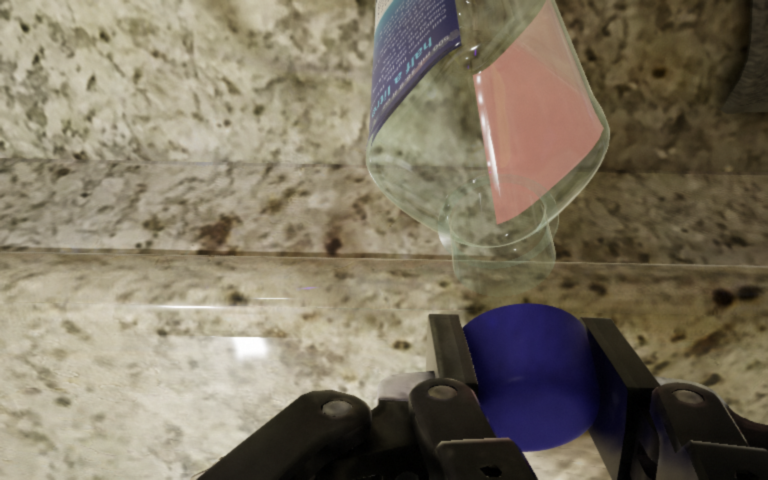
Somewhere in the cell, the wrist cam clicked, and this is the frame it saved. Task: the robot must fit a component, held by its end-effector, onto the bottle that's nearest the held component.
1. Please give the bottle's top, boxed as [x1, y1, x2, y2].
[452, 221, 556, 296]

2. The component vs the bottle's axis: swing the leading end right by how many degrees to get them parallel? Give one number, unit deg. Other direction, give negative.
0

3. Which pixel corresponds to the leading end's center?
(519, 347)

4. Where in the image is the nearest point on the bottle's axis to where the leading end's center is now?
(514, 325)

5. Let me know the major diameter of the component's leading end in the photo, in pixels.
136

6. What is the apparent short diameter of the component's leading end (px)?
83

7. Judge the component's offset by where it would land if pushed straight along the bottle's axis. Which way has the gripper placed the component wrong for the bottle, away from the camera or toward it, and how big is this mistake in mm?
Away from the camera, 8 mm.

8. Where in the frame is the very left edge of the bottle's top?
(452, 269)

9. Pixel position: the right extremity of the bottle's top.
(556, 252)

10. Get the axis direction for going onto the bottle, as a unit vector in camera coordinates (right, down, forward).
[0.01, -0.66, 0.75]

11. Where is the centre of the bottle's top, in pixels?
(503, 261)

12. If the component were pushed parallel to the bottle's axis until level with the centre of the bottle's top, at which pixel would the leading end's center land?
(508, 283)

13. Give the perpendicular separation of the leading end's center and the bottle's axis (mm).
8
